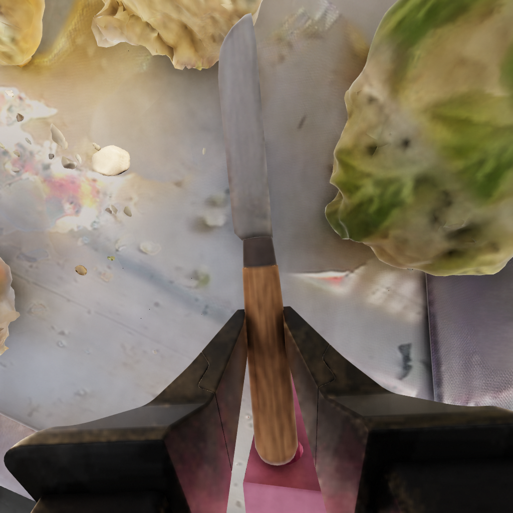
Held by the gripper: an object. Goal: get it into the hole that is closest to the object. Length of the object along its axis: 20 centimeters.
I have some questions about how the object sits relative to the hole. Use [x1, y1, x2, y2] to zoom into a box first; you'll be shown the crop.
[150, 293, 370, 513]
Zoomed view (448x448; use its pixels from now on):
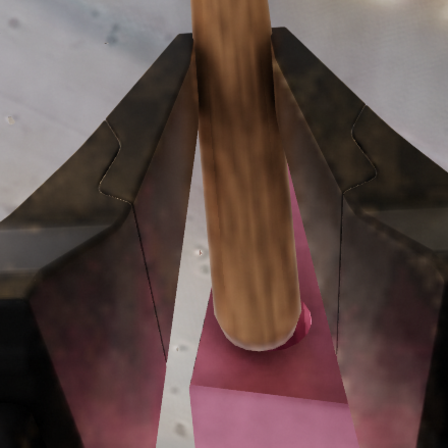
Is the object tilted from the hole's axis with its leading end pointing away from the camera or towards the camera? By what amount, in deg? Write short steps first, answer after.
If it were straight, the object would be seen about 44° from end-on
It's seen about 43° from end-on
Its tail end leans 44 - 43 = 1° towards the camera, so its leading end points away from the camera
Answer: 1 deg away
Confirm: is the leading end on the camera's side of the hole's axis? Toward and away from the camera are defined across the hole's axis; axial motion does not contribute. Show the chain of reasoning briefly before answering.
Leading end at (259,326), hole at (267,318)
Gap along the axis ≈ 3.0 mm
Pushed straight in, it lands at (260,337)
Its miss has a component of 19.0 px towards the camera
Scale that way ≈ 3.83 px/mm
Offset = 19.0 / 3.83 = 5.0 mm
Answer: yes
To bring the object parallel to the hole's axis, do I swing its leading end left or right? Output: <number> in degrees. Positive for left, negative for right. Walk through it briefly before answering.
Leading end at (259,326)
50 mm back along its center line: (241,135)
If it were straight, that would be at (242,133)
The difference has a component of 1.5 px left
At about 4.22 px/mm, that's 1.5 / 4.22 = 0.4 mm
Its tail end leans asin(0.4 / 50) = 0° that way
Answer: 0
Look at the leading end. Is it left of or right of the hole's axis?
left
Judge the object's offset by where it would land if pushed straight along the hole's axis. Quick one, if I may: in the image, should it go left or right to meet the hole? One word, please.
right
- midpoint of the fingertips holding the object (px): (226,49)
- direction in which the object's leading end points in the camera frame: [0.10, 0.99, 0.10]
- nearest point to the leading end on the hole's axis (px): (266,307)
